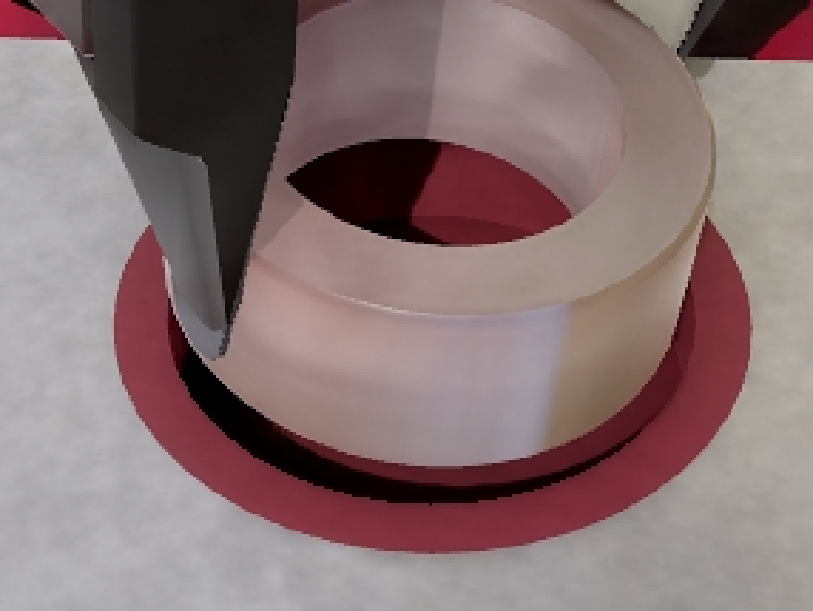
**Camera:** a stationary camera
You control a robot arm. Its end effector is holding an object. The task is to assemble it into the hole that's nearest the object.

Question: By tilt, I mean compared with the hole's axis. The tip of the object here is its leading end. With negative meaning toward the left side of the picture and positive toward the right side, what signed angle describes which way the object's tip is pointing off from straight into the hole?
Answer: -5°
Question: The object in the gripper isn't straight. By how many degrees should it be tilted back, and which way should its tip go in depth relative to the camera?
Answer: 5°, tip toward the camera
